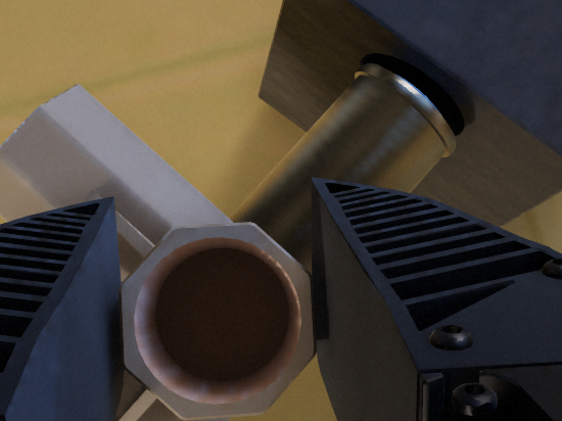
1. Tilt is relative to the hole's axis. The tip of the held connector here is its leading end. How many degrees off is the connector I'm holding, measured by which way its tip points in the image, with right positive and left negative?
6°

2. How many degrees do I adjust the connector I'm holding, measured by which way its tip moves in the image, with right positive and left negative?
-6°

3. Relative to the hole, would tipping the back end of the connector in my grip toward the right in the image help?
Yes

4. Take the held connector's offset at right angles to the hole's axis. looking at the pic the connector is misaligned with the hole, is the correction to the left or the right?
to the left

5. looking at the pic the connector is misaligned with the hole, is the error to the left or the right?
to the right

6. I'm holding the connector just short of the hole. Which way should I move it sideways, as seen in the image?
Left.

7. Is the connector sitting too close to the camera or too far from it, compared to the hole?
Too close

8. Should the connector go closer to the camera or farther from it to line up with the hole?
Farther

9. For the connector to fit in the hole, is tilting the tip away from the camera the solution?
Yes

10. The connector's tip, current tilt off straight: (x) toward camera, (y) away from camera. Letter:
x

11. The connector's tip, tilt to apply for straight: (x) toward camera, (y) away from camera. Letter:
y
